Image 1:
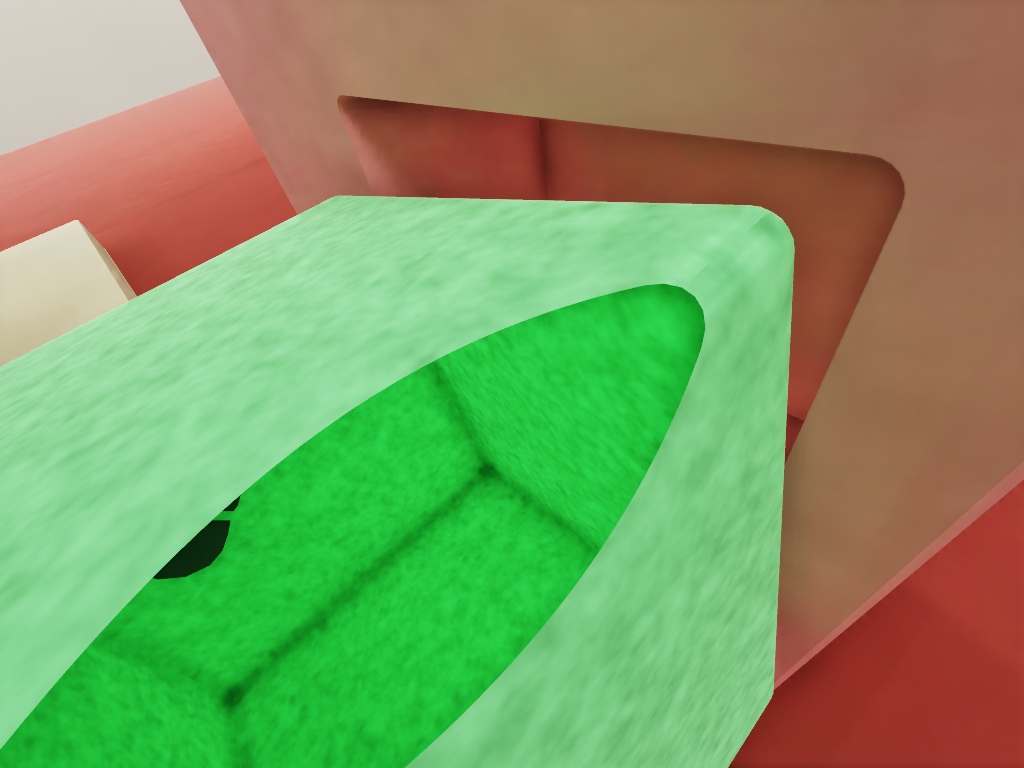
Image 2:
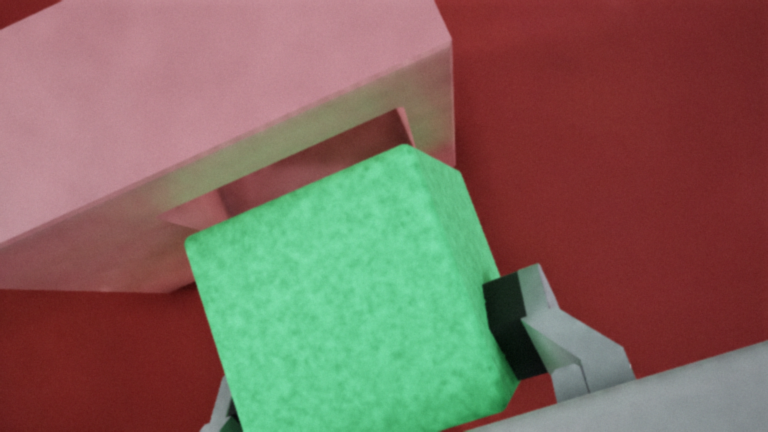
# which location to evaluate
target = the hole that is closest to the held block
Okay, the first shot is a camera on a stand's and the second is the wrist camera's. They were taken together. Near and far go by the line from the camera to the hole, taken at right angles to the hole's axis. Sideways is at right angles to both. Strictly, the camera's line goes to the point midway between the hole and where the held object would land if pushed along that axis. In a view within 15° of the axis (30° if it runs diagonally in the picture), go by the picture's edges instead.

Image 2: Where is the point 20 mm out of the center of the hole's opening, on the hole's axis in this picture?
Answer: (337, 258)
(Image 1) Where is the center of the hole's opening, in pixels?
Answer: (543, 360)
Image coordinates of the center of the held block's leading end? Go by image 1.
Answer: (545, 420)
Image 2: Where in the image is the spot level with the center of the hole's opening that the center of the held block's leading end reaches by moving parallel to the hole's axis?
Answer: (326, 179)
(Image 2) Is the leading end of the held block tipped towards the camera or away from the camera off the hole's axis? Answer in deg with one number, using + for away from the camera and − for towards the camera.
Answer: -1
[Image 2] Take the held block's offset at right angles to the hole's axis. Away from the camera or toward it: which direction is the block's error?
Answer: Away from the camera.
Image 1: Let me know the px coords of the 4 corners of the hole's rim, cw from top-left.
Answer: (332, 94), (922, 160), (726, 592), (459, 404)
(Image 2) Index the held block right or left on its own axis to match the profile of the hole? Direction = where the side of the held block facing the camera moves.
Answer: right
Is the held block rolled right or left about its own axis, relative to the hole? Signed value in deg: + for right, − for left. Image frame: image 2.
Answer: -12
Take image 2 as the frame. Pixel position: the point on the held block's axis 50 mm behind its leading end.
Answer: (402, 390)
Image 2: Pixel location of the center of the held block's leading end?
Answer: (335, 199)
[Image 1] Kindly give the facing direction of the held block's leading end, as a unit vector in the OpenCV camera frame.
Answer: [0.73, -0.59, 0.36]
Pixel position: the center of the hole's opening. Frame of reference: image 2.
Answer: (306, 184)
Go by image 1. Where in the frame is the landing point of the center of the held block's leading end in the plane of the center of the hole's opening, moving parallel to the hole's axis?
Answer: (574, 392)
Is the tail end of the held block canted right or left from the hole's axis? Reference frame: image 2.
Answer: left
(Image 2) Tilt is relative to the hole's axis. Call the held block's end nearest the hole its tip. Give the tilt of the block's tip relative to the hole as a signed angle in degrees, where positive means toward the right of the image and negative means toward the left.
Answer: +3°
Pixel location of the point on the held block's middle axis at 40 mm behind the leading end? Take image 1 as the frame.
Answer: (237, 692)
